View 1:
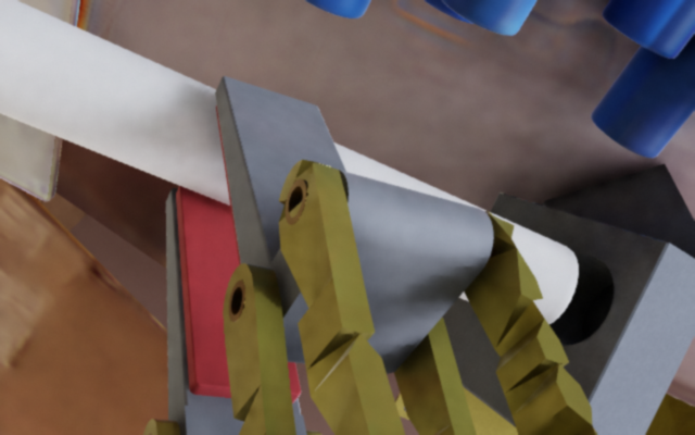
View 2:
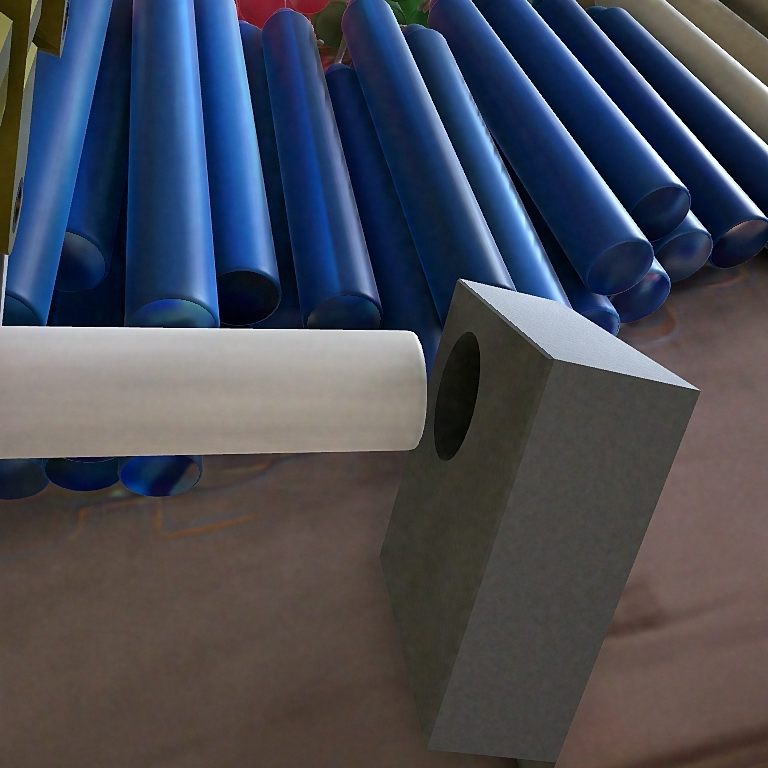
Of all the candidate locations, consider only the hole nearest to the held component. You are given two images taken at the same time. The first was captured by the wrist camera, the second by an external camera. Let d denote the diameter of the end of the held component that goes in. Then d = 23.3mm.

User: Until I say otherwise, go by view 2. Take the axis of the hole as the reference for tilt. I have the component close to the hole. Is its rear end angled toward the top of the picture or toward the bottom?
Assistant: Bottom
